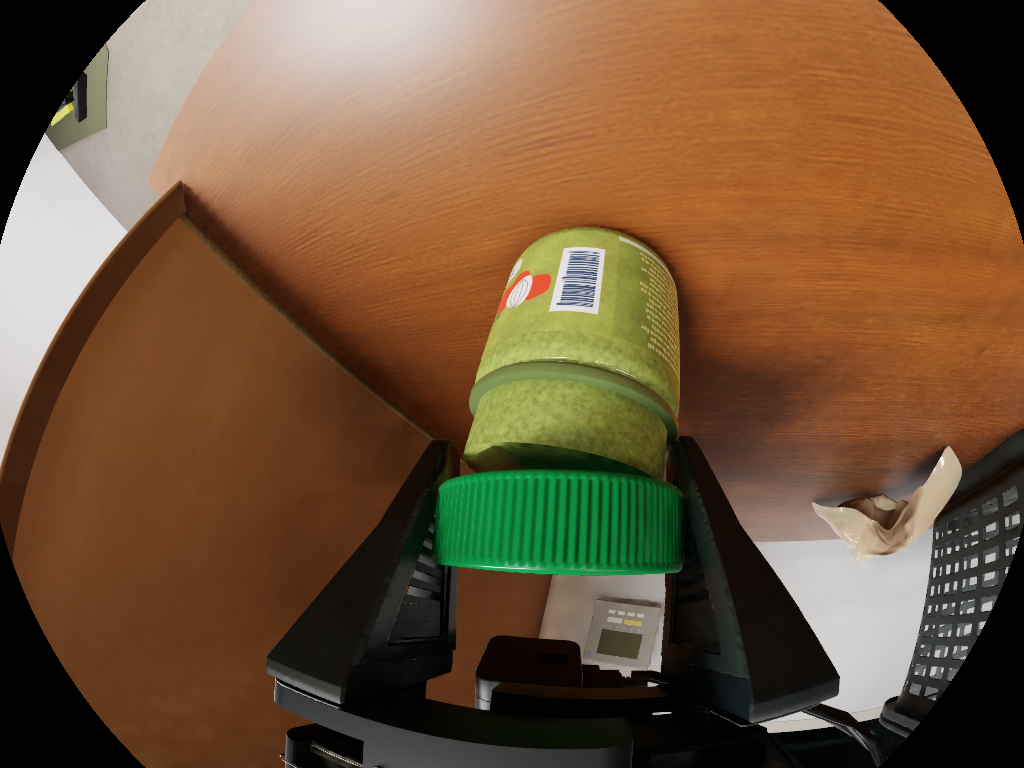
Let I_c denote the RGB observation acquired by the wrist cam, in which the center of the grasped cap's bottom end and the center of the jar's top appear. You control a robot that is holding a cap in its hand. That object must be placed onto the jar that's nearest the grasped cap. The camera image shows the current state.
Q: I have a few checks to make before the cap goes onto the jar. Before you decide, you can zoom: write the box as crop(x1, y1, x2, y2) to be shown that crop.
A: crop(430, 260, 840, 670)
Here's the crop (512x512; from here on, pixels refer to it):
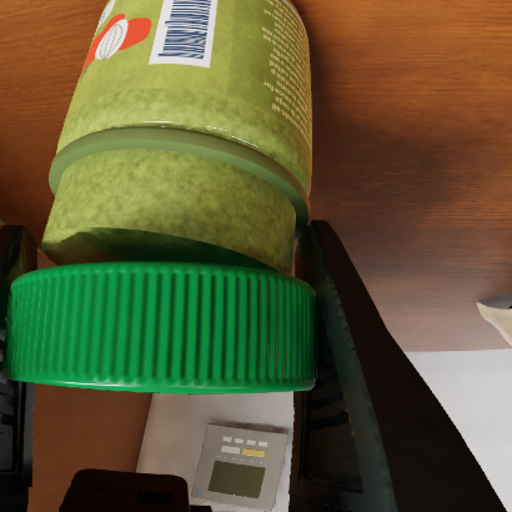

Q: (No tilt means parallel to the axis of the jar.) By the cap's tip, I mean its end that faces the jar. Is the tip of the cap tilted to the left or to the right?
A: The tip is tilted to the left.

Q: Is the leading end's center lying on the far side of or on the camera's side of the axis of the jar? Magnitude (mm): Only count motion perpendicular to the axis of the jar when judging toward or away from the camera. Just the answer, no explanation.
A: camera's side, 4 mm

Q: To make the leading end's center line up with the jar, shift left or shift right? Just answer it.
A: left

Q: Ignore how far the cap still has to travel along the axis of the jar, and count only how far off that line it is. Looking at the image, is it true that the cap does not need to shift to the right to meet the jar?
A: Yes

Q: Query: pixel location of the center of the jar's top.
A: (162, 278)

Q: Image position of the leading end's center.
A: (162, 303)

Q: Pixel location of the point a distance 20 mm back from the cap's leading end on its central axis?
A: (158, 392)

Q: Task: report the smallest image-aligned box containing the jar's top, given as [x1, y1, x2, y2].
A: [40, 227, 291, 309]

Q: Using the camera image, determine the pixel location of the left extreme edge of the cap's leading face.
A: (15, 293)

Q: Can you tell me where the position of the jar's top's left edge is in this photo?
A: (41, 252)

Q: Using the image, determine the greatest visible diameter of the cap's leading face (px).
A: 303 px

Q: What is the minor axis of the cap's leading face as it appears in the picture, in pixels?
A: 64 px

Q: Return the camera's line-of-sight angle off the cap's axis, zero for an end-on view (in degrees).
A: 79 degrees

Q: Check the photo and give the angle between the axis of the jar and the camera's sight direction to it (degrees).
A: 75 degrees

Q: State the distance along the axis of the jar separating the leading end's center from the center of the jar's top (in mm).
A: 7 mm

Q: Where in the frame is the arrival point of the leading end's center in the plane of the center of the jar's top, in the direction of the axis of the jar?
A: (168, 274)

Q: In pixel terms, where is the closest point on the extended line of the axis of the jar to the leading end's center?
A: (156, 306)

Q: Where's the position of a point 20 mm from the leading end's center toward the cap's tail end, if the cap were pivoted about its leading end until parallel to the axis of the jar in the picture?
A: (143, 390)
